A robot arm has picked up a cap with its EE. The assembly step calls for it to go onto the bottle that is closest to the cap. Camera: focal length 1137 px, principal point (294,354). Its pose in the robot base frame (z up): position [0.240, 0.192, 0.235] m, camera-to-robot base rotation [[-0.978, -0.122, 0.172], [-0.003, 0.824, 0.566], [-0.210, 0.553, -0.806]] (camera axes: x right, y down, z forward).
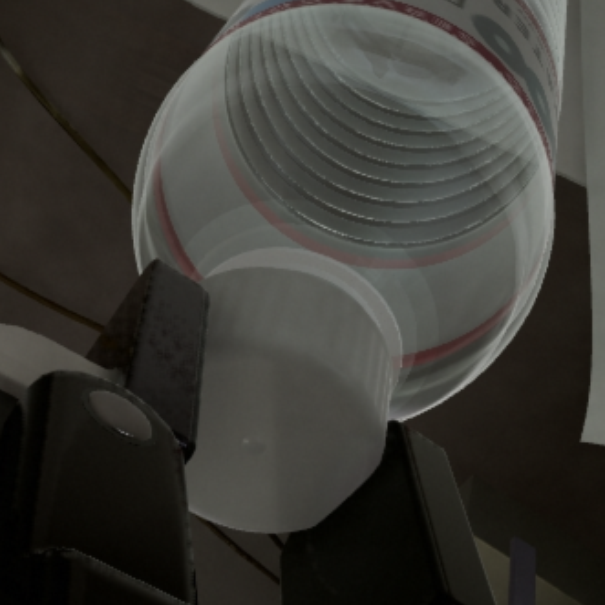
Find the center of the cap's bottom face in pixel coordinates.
(270,371)

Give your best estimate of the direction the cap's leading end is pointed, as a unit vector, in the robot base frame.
[0.09, -0.03, -1.00]

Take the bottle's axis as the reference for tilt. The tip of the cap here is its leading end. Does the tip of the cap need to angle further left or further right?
Further right

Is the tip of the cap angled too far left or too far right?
Too far left

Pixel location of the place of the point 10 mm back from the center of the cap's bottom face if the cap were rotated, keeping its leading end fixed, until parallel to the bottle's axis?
(249,424)

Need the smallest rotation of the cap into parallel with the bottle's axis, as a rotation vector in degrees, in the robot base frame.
[1, 5, 0]

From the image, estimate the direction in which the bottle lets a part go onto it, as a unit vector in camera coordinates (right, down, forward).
[0.21, -0.55, 0.81]

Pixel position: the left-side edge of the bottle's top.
(186,309)

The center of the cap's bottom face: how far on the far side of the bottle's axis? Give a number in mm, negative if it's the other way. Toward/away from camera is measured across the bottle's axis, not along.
-8.4

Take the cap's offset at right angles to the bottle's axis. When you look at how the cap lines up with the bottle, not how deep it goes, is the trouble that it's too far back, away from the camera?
No

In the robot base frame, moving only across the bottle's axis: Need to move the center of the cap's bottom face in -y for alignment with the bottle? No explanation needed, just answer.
no

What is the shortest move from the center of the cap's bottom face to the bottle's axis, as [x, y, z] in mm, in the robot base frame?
[1.3, 8.4, 0.0]

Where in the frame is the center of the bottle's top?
(290,350)

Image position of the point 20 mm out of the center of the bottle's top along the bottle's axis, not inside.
(253,446)

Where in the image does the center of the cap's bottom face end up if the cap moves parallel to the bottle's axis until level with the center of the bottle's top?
(301,295)

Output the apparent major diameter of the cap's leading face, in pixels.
244 px

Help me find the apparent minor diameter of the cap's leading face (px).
193 px
